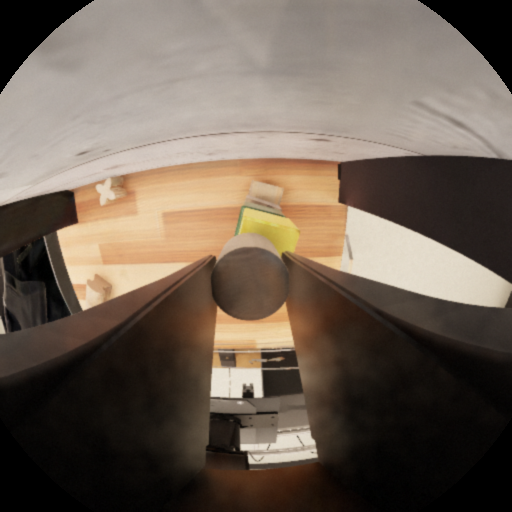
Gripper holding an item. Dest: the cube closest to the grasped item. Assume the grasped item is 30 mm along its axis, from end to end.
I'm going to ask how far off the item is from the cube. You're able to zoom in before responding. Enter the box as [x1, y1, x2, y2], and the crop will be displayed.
[140, 150, 330, 340]
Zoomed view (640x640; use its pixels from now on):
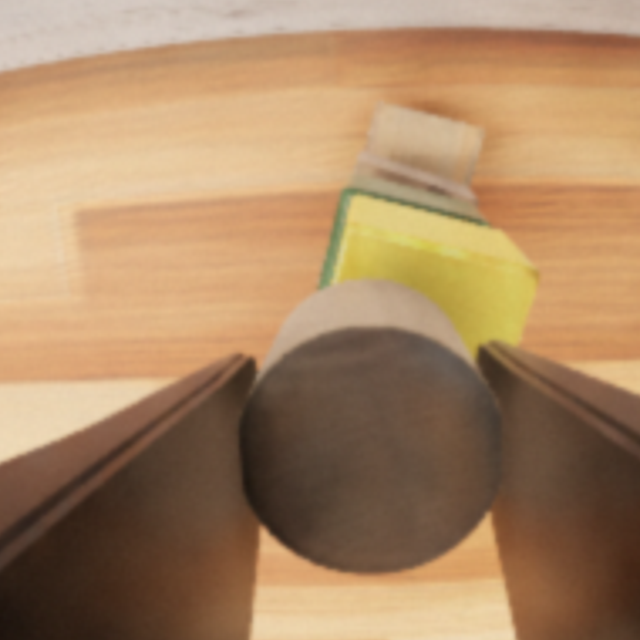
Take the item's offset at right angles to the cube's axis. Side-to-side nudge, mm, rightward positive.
7.7 mm
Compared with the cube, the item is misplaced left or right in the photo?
Left
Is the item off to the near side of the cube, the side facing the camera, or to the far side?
far
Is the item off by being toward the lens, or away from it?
Away from the lens, 3.6 mm.
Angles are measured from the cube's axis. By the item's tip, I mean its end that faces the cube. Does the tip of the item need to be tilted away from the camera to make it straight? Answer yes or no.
no
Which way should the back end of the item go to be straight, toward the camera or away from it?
Away from the camera, by 6°.
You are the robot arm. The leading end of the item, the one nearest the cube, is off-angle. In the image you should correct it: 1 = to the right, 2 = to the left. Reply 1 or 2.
1
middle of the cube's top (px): [419, 342]
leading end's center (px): [367, 375]
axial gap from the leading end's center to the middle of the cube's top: 2.3 mm
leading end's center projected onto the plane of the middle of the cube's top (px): [367, 369]
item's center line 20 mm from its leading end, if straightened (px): [366, 442]
